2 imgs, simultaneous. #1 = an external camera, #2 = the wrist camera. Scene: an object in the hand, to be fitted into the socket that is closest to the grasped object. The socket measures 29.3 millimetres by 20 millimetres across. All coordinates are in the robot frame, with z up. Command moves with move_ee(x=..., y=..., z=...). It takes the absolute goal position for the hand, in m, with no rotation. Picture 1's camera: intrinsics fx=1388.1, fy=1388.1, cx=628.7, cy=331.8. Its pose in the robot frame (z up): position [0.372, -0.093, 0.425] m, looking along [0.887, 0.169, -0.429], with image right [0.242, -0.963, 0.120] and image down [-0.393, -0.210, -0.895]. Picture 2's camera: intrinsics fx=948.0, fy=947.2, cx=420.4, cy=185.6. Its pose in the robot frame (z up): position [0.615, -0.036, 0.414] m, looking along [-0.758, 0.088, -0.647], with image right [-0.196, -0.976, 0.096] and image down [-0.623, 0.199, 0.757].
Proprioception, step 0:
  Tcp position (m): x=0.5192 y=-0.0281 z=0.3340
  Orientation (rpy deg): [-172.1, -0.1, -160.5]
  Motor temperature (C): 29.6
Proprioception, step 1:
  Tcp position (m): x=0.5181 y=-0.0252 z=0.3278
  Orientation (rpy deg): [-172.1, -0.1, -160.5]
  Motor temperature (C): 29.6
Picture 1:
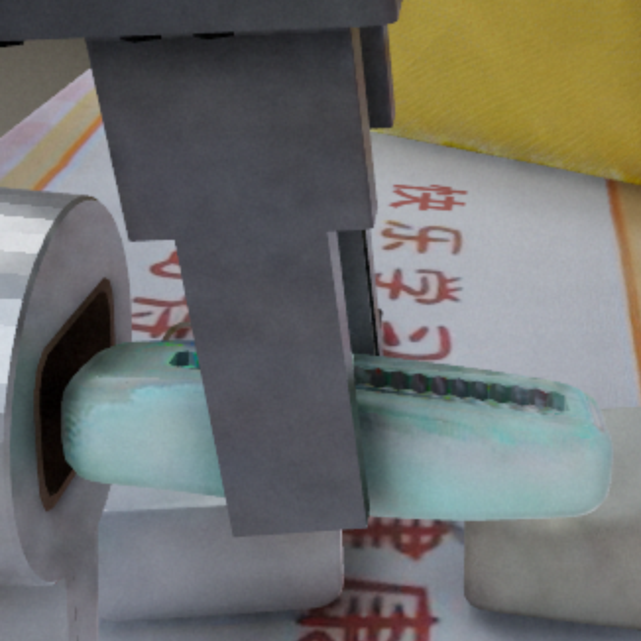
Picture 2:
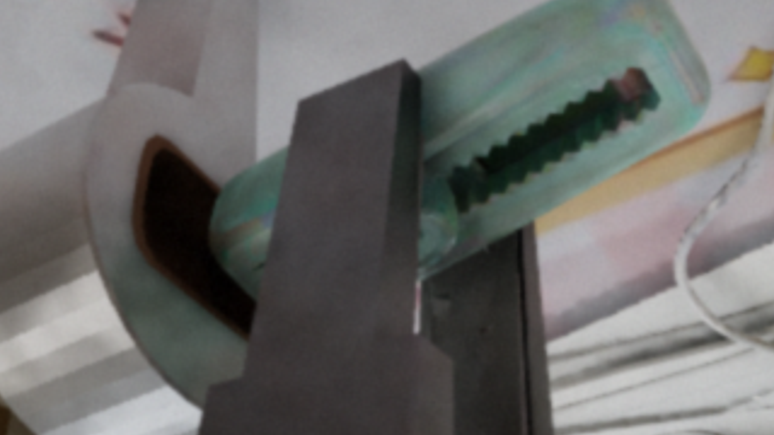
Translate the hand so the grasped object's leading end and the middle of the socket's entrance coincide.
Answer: move_ee(x=0.5235, y=-0.0226, z=0.3267)
